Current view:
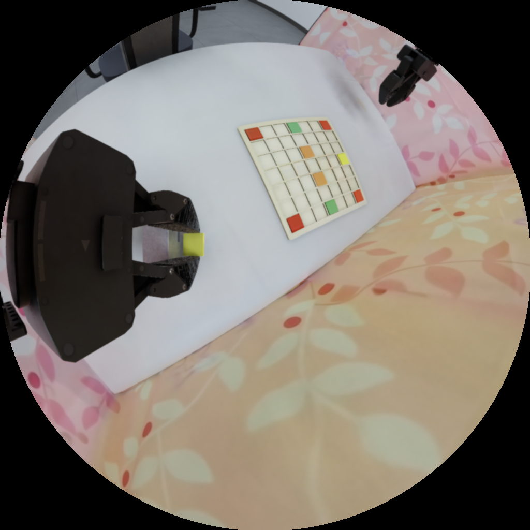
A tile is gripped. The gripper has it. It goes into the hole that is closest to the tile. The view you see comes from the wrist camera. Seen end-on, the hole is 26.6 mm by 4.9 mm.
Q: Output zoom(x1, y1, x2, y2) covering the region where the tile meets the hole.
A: zoom(130, 200, 230, 300)
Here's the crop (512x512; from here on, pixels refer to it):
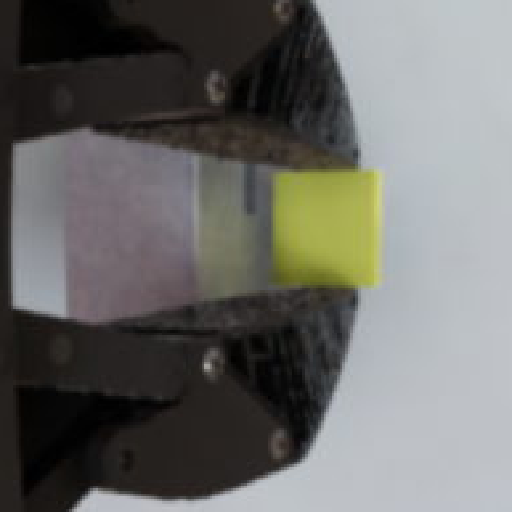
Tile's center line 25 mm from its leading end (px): (376, 228)
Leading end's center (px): (276, 229)
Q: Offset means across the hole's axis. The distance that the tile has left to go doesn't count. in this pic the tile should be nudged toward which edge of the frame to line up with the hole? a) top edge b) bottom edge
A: a
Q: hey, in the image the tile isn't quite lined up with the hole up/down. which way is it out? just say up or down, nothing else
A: down
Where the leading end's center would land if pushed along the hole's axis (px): (261, 229)
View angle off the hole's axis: 60°
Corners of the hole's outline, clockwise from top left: (246, 93), (257, 96), (255, 214), (244, 214)
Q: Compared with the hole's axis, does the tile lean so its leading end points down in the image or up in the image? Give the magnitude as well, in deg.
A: Up, 1°
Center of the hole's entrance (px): (250, 154)
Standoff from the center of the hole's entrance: 0.40 cm
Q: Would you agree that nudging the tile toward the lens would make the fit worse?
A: No
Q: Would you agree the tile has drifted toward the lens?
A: No
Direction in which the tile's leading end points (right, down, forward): [-1.00, -0.03, 0.08]
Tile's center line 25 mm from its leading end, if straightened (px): (377, 226)
